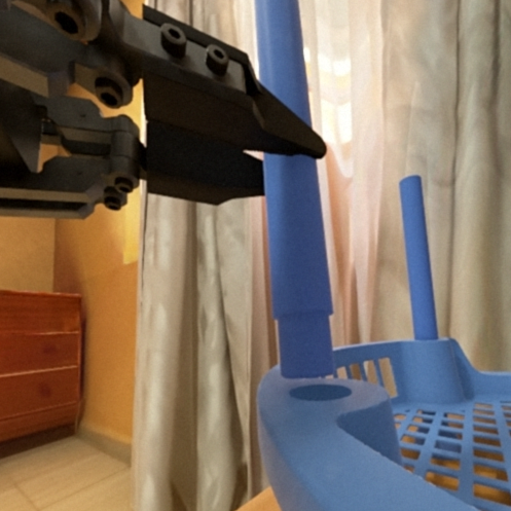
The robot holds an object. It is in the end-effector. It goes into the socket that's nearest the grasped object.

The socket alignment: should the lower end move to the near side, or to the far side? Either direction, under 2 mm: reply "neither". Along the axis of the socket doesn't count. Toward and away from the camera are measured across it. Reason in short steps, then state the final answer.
Lower end at (308, 376), socket at (320, 391)
Gap along the axis ≈ 3.4 mm
Pushed straight in, it lands at (308, 386)
Its miss has a component of 5.1 px to the far side
Scale that way ≈ 0.8 px/mm
Offset = 5.1 / 0.8 = 6.4 mm
Answer: near side
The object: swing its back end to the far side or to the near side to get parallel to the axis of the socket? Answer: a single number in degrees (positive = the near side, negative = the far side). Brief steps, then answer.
If it were straight, the object would be seen about 79° from end-on
It's seen about 86° from end-on
Its back end leans 86 - 79 = 7° to the far side, so its lower end points to the near side
Answer: +7
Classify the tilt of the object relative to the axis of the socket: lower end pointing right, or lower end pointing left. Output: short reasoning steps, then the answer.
Lower end at (308, 376)
50 mm back along its center line: (296, 236)
If it were straight, that would be at (299, 229)
The difference has a component of 3.8 px left
At about 2.79 px/mm, that's 3.8 / 2.79 = 1.4 mm
Its back end leans asin(1.4 / 50) = 2° that way, so its lower end points right
Answer: right
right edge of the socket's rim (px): (351, 390)
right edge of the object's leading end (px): (335, 374)
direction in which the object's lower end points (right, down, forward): [0.07, 0.97, -0.22]
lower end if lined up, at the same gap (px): (319, 380)
